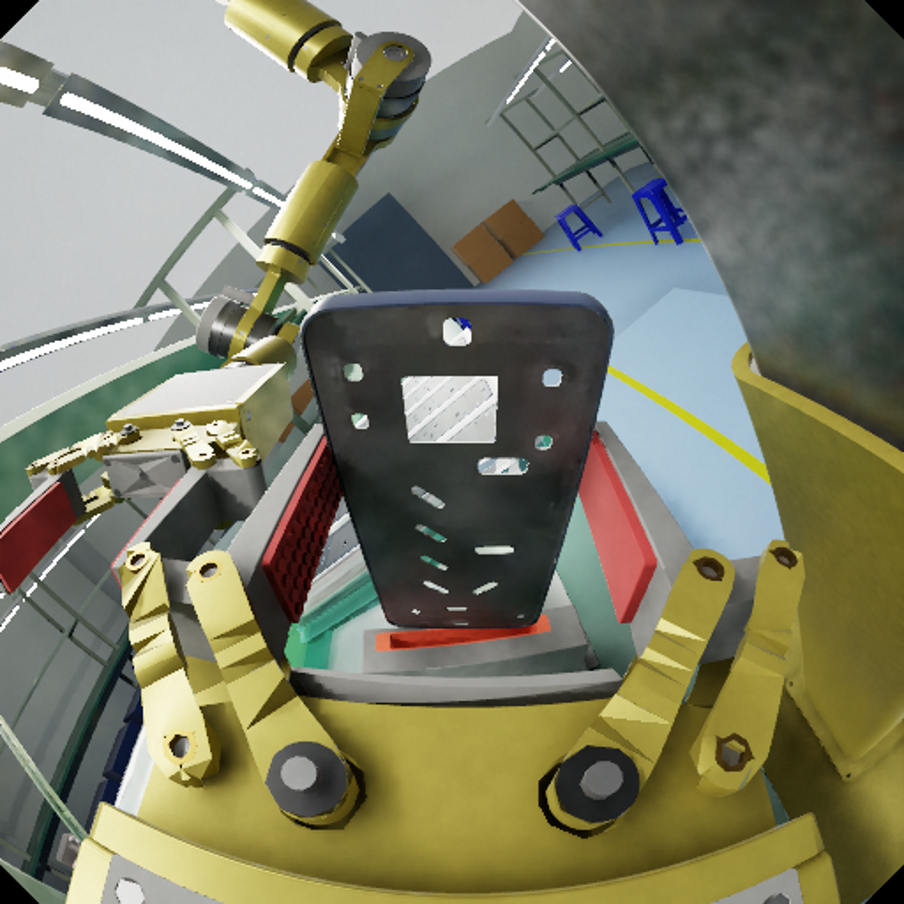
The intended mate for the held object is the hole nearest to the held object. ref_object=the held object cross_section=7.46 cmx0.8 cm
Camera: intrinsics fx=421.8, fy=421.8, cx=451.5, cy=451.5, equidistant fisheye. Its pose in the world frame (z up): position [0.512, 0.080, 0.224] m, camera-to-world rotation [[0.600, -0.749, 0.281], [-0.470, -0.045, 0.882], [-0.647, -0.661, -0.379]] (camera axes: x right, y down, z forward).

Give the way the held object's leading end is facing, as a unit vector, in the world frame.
[-0.35, 0.55, -0.76]
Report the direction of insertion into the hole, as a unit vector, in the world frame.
[-0.45, 0.41, -0.79]
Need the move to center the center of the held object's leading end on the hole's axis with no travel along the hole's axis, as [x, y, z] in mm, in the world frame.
[-1.2, -1.6, -0.2]
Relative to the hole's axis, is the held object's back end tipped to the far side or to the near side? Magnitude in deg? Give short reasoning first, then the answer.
If it were straight, the held object would be seen about 34° from end-on
It's seen about 24° from end-on
Its back end leans 34 - 24 = 10° to the near side, so its leading end points to the far side
Final answer: 10° to the near side
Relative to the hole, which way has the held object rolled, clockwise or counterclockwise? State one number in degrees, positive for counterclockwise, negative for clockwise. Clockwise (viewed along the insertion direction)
-7
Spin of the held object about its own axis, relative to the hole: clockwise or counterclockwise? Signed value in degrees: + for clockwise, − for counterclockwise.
7
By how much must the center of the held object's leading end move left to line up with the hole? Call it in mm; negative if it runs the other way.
-0.1
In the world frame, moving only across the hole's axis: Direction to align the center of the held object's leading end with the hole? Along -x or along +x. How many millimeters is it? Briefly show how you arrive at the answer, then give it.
Move right ≈ 0.1 mm, along [0.64, -0.47, -0.61]
Move to the far side ≈ -2.1 mm, along [0.62, 0.78, 0.06]
x: 0.1 × 0.64 + -2.1 × 0.62 = -1.2 mm
Final answer: 1.2 mm -x
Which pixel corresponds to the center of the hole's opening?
(463,634)
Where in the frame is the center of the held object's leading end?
(462,622)
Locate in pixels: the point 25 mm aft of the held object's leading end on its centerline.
(461,599)
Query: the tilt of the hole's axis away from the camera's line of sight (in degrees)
32
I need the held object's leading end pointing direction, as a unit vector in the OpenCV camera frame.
[0.03, 0.74, 0.67]
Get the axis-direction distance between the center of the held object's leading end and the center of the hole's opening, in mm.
8.8
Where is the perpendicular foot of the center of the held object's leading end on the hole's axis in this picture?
(462,625)
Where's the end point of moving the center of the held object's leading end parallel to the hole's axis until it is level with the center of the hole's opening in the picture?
(462,631)
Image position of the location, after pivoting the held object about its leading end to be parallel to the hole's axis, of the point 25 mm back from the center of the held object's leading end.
(460,592)
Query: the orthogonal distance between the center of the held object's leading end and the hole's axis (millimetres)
2.1
